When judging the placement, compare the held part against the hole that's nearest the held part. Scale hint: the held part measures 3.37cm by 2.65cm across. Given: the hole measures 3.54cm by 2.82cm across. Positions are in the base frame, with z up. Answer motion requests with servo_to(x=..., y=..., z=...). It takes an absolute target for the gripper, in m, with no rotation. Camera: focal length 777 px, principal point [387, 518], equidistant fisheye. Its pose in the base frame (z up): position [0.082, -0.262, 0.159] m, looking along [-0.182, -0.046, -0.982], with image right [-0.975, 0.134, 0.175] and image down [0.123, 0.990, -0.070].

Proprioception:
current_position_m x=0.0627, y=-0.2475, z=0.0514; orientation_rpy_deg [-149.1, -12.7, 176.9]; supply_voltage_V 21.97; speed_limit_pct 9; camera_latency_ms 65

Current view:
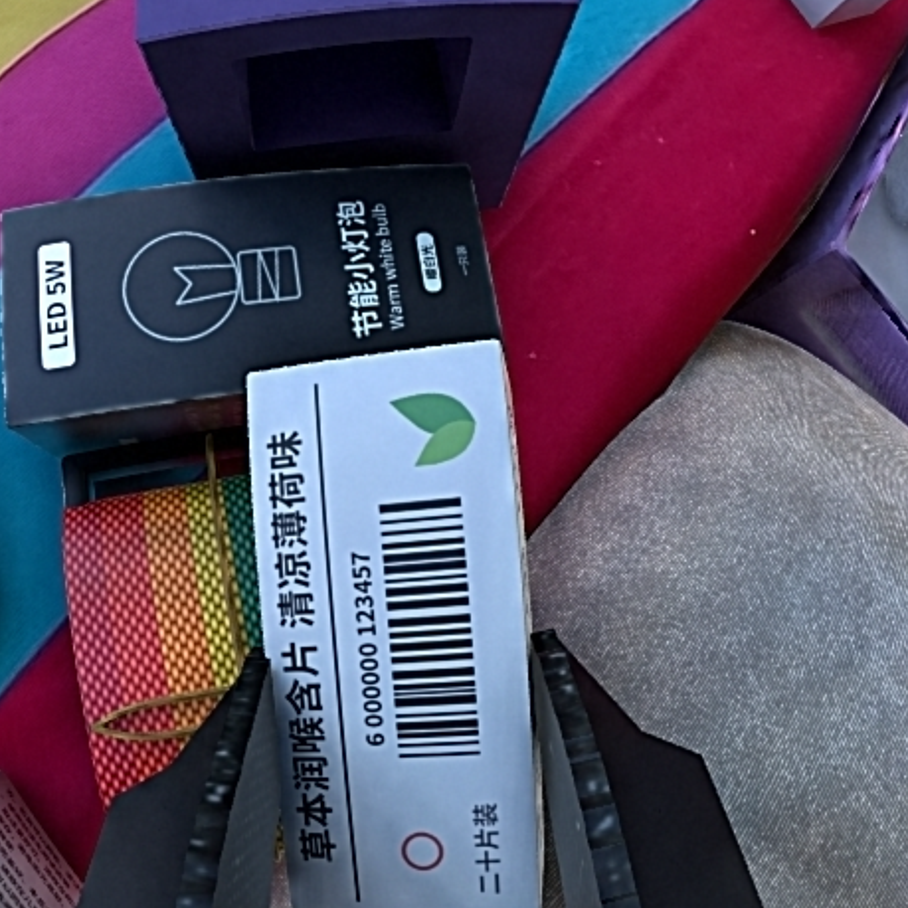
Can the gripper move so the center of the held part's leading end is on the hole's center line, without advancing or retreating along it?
servo_to(x=0.0622, y=-0.2475, z=0.0520)
